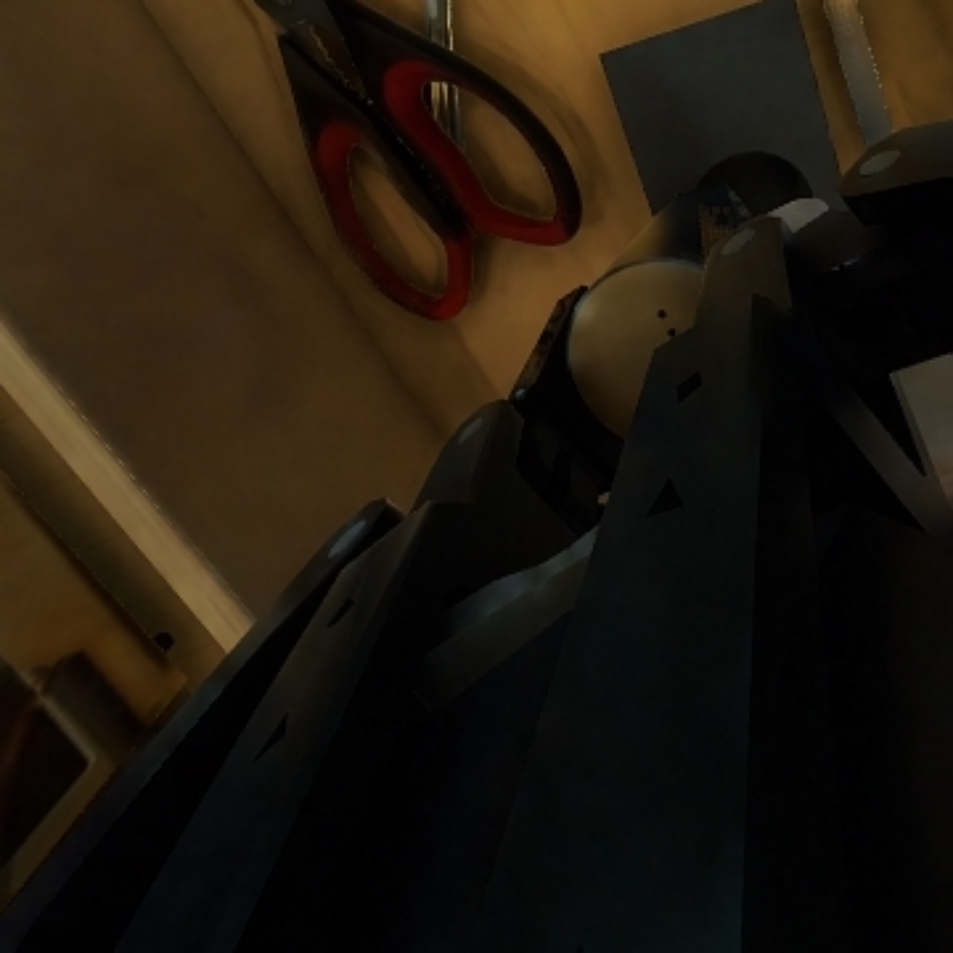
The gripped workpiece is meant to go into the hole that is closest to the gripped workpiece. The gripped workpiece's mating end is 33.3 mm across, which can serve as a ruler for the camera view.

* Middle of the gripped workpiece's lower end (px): (703, 241)
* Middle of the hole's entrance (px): (752, 213)
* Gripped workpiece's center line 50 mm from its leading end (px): (688, 294)

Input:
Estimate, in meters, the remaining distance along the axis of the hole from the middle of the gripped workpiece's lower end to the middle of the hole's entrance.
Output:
Unclear at this size: probably 0.0000 to 0.0120 m. A closer look would help.
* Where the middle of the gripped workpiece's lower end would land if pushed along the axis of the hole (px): (702, 237)

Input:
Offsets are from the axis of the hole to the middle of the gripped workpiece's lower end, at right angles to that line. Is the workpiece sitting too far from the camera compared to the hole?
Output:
Yes

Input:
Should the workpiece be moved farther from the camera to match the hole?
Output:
No

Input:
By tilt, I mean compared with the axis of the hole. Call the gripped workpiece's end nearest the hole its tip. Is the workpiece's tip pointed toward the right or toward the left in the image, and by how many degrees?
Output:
Toward the right, 4°

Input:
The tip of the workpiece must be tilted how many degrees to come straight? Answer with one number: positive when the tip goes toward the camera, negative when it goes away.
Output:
+7°

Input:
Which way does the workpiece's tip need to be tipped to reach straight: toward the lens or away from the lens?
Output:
Toward the lens, by 7°.
